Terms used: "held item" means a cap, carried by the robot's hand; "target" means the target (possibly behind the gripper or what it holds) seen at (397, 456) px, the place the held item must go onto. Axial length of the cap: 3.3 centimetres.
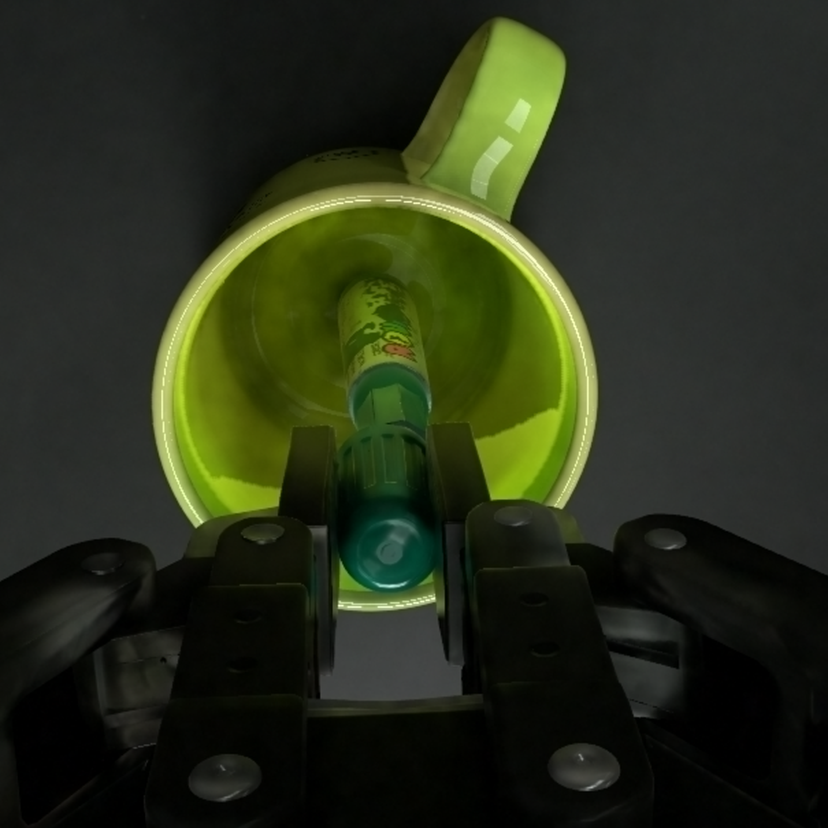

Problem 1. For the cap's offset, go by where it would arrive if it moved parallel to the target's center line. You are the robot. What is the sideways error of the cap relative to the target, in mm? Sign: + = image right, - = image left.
-2.5 mm
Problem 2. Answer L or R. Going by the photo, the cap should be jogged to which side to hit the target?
R
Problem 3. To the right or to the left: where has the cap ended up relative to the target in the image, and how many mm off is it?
To the left, 2.5 mm
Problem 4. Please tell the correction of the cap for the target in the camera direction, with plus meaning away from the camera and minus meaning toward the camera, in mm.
-1.5 mm
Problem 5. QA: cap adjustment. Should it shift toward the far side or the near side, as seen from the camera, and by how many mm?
Near side, 1.5 mm
